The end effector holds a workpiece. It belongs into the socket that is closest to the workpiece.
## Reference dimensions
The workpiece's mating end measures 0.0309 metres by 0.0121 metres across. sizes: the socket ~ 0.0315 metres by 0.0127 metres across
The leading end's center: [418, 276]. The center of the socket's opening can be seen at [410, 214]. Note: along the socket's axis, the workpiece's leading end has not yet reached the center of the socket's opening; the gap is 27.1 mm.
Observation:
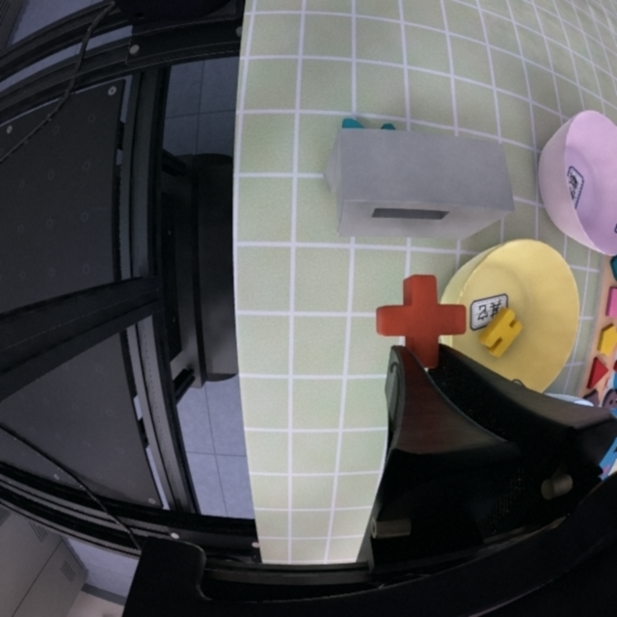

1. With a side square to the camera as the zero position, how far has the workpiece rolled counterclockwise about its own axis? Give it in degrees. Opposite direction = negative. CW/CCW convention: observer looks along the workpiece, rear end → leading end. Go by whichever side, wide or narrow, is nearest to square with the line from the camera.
-19
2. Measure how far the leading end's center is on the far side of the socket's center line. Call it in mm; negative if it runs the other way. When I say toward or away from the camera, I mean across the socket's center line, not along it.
-9.5
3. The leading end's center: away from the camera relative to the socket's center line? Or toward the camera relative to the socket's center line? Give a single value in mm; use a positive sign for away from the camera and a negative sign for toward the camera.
-9.5
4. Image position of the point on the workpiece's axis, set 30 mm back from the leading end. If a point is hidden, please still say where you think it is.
[421, 357]
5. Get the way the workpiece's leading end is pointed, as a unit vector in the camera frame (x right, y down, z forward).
[-0.02, -1.00, 0.04]
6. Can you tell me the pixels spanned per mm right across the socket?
2.4
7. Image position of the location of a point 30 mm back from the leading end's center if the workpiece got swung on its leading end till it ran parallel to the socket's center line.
[419, 357]
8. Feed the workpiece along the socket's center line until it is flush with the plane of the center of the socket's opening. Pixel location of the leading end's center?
[414, 206]
